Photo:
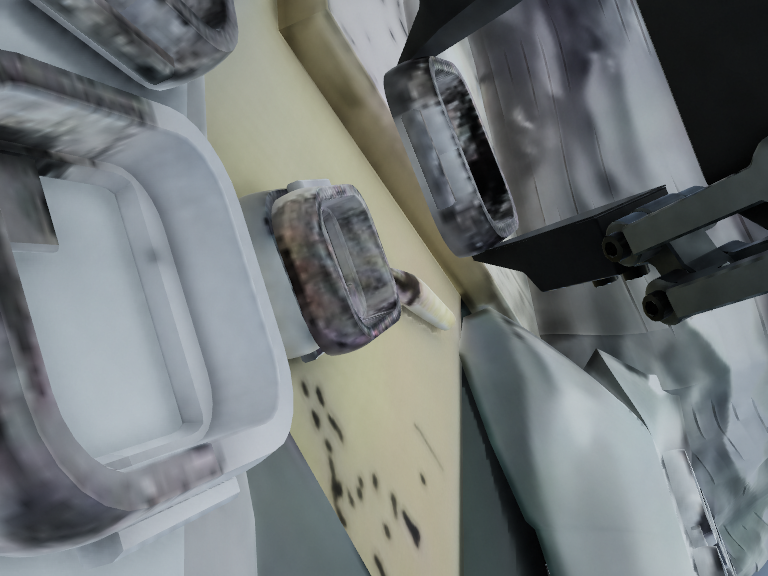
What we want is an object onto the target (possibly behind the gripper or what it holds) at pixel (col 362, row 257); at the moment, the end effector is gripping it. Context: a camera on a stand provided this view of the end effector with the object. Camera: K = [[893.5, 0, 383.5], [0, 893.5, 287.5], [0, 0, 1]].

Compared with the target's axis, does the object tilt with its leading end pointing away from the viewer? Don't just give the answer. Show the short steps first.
Leading end at (435, 164)
10 mm back along its center line: (470, 148)
If it were straight, that would be at (471, 150)
The difference has a component of 0.4 px toward the viewer
At about 0.57 px/mm, that's 0.4 / 0.57 = 0.7 mm
Its rear end leans asin(0.7 / 10) = 4° that way, so its leading end points away from the viewer
Answer: Yes
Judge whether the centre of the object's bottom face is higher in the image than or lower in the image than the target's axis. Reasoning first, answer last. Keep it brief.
Leading end at (435, 164), target at (362, 257)
Gap along the axis ≈ 26.6 mm
Pushed straight on, it lands at (342, 199)
Its miss has a component of 60.8 px toward the top of the picture
Scale that way ≈ 3.8 px/mm
Offset = 60.8 / 3.8 = 16.0 mm
Answer: Higher
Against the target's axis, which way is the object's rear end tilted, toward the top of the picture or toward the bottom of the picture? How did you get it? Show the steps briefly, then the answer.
Leading end at (435, 164)
10 mm back along its center line: (470, 148)
If it were straight, that would be at (471, 150)
The difference has a component of 1.5 px toward the top of the picture
At about 3.98 px/mm, that's 1.5 / 3.98 = 0.4 mm
Its rear end leans asin(0.4 / 10) = 2° that way, so its leading end points toward the bottom of the picture
Answer: Up
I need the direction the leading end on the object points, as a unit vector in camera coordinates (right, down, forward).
[-0.88, 0.34, 0.34]
